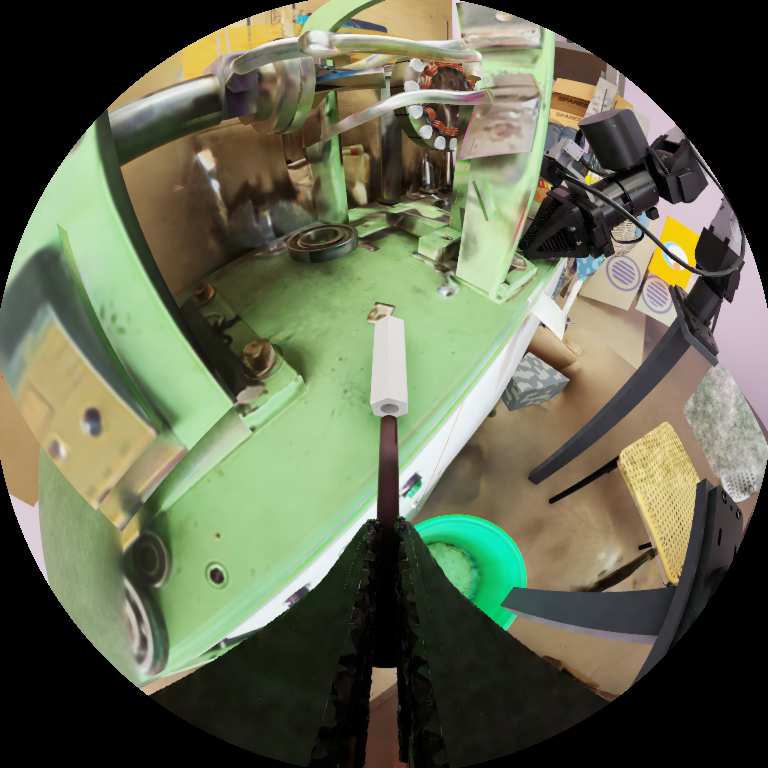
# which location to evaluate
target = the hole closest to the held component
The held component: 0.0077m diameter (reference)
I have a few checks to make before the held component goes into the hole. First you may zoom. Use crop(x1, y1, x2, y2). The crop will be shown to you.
crop(320, 380, 450, 510)
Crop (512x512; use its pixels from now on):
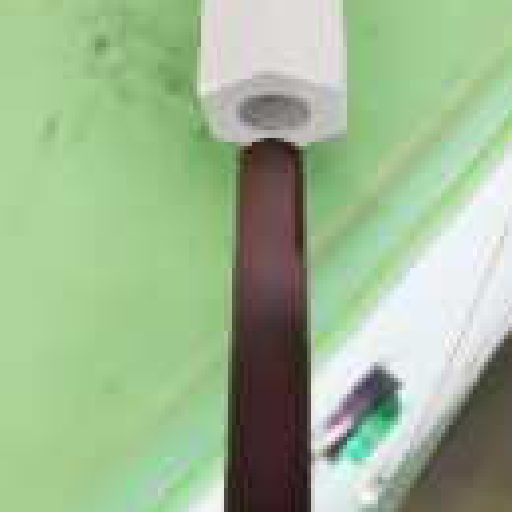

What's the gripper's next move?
Tilt the held component's rear end 13.7° farther from the camera, pivoting on its leading end. Shift the held component 2.2 mm farther from the camera. Then push it straight in.

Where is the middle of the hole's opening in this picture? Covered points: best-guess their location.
[274, 113]

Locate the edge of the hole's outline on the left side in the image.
[236, 113]

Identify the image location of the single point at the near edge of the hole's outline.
[274, 93]

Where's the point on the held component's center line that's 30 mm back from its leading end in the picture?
[269, 400]

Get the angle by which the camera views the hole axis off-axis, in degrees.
58.7°

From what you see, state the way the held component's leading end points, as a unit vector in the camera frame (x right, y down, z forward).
[0.02, -0.64, 0.77]

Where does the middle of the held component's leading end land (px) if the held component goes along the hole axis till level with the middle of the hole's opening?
[271, 103]

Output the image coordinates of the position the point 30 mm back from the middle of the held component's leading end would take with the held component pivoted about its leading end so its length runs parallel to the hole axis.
[268, 428]
